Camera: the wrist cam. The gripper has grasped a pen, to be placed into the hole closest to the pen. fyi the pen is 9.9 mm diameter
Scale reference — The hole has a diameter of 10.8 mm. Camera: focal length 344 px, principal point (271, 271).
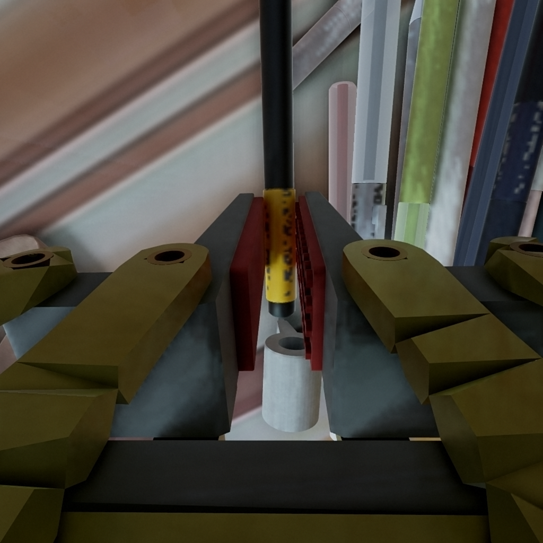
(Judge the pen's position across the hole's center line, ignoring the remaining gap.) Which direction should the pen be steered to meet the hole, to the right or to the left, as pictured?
It should be steered to the right.

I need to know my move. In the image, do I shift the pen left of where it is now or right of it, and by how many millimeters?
Right of it, 4.7 mm

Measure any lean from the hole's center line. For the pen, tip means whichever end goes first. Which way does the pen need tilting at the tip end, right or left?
Left

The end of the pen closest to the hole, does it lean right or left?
It leans right.
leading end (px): (281, 314)
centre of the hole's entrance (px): (294, 343)
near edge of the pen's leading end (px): (281, 318)
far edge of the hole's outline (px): (294, 336)
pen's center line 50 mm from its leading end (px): (278, 157)
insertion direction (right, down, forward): [-0.04, 0.98, 0.21]
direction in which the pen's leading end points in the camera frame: [0.03, 0.98, 0.21]
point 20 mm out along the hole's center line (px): (297, 285)
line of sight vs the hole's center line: 66 degrees
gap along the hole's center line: 9.9 mm
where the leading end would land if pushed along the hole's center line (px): (280, 341)
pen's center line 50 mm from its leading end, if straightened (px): (288, 157)
